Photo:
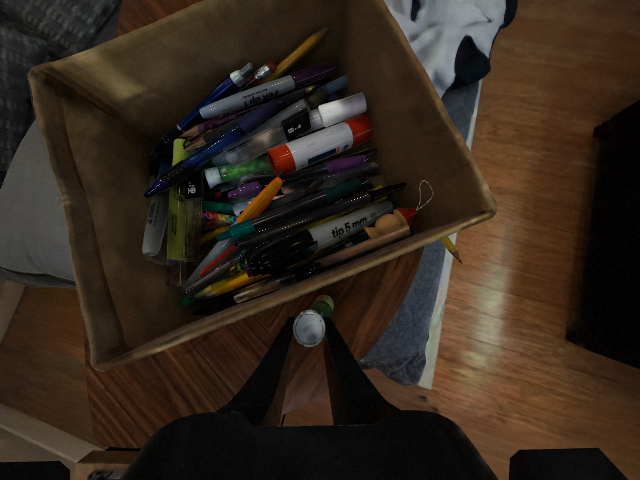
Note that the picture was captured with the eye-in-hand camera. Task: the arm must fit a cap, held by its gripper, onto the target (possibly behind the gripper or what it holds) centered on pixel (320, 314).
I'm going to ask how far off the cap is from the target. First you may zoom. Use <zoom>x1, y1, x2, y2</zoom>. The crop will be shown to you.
<zoom>250, 280, 350, 380</zoom>
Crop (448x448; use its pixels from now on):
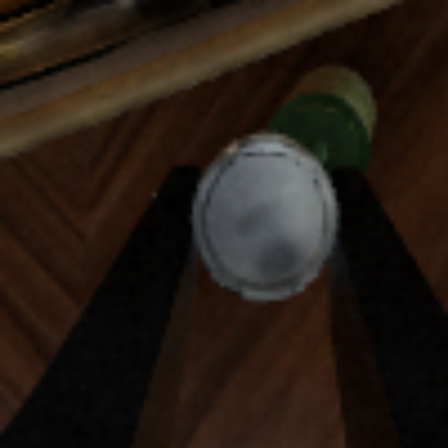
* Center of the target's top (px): (314, 155)
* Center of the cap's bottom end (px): (265, 198)
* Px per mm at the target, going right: 6.0
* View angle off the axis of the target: 14°
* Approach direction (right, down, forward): [0.06, 0.12, 0.99]
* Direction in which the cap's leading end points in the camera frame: [-0.06, 0.25, 0.97]
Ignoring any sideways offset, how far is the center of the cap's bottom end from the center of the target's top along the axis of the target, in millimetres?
Unclear when looking along the axis: about 5 to 22 mm. A side view would settle it.
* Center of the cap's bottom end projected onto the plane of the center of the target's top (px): (275, 173)
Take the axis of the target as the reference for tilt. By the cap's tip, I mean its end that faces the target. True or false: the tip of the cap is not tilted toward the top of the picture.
True
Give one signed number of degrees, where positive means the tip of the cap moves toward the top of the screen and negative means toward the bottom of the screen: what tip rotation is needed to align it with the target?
7
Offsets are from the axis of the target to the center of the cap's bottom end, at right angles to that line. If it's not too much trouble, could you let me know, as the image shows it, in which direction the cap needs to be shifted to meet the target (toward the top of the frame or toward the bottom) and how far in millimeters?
Toward the top of the frame, 3 mm
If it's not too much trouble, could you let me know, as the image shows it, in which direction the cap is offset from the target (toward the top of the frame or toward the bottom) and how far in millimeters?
Toward the bottom of the frame, 3 mm
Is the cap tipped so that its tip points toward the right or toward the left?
Its tip points toward the left.
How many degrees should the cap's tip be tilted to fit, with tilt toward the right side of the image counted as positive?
7°
